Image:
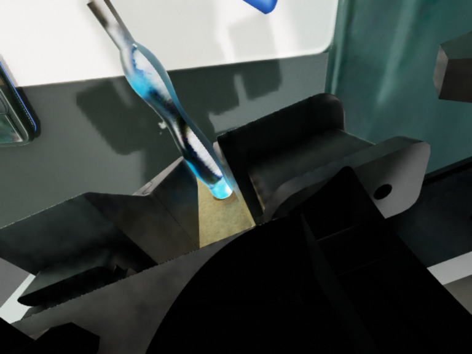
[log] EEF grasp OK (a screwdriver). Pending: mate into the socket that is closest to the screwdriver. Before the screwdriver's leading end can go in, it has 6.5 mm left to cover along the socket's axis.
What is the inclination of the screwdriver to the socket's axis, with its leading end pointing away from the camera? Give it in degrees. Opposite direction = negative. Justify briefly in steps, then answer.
If it were straight, the screwdriver would be seen about 57° from end-on
It's seen about 37° from end-on
Its back end leans 57 - 37 = 20° nearer to the camera, so its leading end points further from the camera
=> +20

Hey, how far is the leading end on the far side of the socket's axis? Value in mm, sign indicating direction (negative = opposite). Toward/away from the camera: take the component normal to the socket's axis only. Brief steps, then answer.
Leading end at [224, 191], socket at [222, 193]
Gap along the axis ≈ 6.5 mm
Pushed straight in, it lands at [227, 197]
Its miss has a component of 6.1 px nearer to the camera
Scale that way ≈ 0.7 px/mm
Offset = 6.1 / 0.7 = 8.7 mm
=> -8.7

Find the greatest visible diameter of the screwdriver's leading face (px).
19 px

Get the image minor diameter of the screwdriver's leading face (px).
15 px

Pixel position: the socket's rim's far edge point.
[220, 188]

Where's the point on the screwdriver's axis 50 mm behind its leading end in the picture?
[194, 145]
